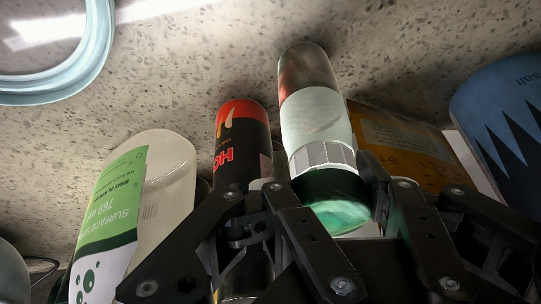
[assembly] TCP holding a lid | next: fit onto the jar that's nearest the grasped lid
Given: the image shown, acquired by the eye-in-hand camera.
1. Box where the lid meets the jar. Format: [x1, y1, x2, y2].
[270, 130, 390, 250]
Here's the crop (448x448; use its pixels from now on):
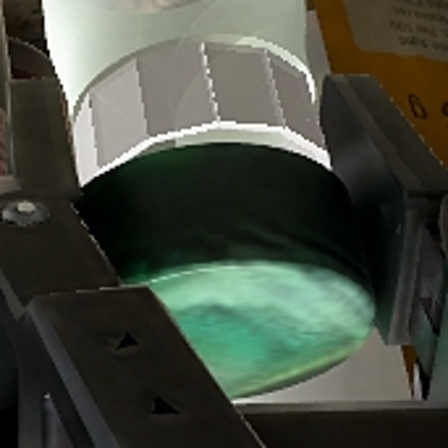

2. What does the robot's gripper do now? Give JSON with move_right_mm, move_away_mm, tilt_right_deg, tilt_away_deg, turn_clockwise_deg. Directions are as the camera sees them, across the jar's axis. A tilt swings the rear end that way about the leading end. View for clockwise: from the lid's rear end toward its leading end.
{"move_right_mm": 1.8, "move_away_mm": 2.7, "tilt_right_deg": 2, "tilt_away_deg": 0, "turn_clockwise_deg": 0}

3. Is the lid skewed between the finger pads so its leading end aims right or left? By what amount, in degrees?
0 degrees

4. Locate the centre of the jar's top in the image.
(208, 197)

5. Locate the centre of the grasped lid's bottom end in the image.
(200, 226)

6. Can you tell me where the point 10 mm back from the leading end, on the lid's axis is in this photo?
(210, 291)

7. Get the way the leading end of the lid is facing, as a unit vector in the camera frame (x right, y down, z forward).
[-0.03, -0.78, 0.62]

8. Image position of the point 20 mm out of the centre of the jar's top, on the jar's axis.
(233, 323)

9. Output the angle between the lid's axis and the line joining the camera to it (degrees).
59

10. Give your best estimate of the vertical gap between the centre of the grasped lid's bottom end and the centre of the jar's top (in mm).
6.2

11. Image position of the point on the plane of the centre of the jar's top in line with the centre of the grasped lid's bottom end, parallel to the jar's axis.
(193, 189)

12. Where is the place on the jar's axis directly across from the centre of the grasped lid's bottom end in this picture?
(215, 234)
